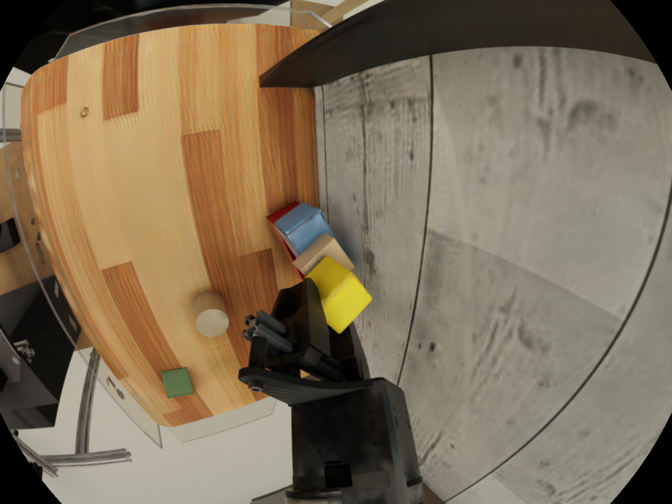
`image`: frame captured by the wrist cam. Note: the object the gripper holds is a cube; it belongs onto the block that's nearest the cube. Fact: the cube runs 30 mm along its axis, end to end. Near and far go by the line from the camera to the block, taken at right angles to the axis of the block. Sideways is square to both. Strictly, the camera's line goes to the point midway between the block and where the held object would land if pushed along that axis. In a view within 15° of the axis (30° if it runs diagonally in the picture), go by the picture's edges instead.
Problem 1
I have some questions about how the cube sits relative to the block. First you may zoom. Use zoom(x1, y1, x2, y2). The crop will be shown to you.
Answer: zoom(260, 210, 400, 350)
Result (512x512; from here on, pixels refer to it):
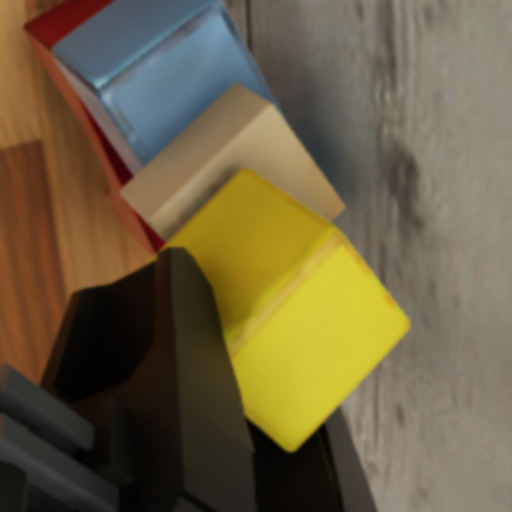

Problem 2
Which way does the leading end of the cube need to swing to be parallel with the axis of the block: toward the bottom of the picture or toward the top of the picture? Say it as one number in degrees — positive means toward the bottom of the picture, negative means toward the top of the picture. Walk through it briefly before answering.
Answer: Leading end at (224, 270)
20 mm back along its center line: (284, 323)
If it were straight, that would be at (283, 326)
The difference has a component of 3.3 px toward the top of the picture
At about 6.23 px/mm, that's 3.3 / 6.23 = 0.5 mm
Its tail end leans asin(0.5 / 20) = 1° that way, so its leading end points toward the bottom of the picture
Answer: -1

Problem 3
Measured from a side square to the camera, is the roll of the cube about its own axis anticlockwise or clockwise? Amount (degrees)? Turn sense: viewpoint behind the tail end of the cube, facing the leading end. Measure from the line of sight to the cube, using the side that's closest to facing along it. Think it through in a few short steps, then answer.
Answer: Across its leading end, its midline runs from (165, 329) to (282, 210)
Square to the camera, that would run from (168, 332) to (279, 207)
So it's rolled about 4° clockwise
Answer: clockwise, 4 deg

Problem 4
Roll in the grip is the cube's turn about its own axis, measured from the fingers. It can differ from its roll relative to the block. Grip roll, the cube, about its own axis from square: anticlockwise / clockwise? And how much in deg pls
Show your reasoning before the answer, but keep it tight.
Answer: Across its leading end, its midline runs from (165, 329) to (282, 210)
Square in the fingers, that would run from (166, 330) to (281, 210)
So it's rolled about 1° clockwise
Answer: clockwise, 1 deg
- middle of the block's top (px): (254, 215)
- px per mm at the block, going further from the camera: 4.3
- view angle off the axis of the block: 40 deg
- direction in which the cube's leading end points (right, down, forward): [-0.53, -0.33, 0.78]
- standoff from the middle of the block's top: 2.5 mm
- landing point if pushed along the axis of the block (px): (217, 263)
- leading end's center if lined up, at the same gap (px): (261, 220)
